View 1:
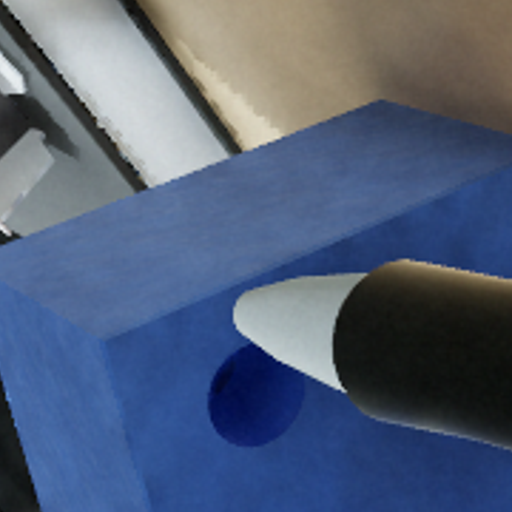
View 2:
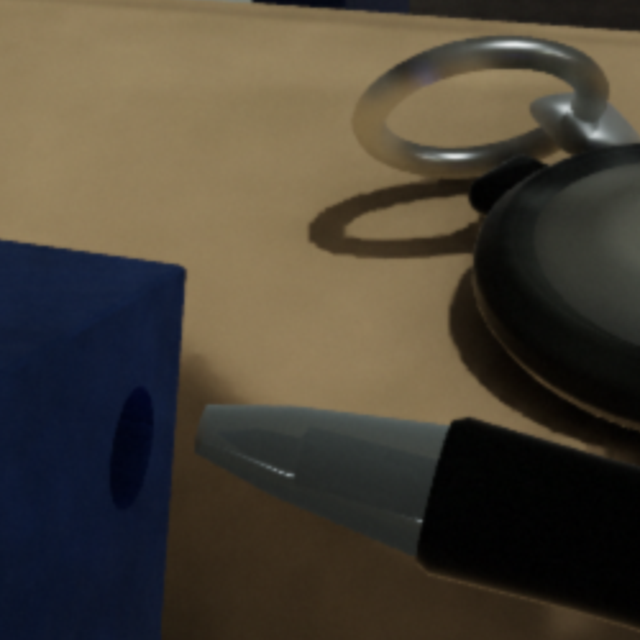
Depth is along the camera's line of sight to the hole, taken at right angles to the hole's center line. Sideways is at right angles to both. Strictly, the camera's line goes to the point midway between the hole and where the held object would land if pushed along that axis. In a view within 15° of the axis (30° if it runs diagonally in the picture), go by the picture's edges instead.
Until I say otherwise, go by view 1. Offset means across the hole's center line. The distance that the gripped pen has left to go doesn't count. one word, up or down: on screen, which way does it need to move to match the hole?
down

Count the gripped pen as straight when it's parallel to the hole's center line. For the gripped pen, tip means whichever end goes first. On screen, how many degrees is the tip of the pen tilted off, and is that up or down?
9°, down

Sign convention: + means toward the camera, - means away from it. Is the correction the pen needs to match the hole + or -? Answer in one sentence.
The correction is -.

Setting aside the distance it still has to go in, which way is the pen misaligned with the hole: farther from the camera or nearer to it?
Nearer

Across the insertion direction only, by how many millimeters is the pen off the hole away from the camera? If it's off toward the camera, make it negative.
-5.6 mm
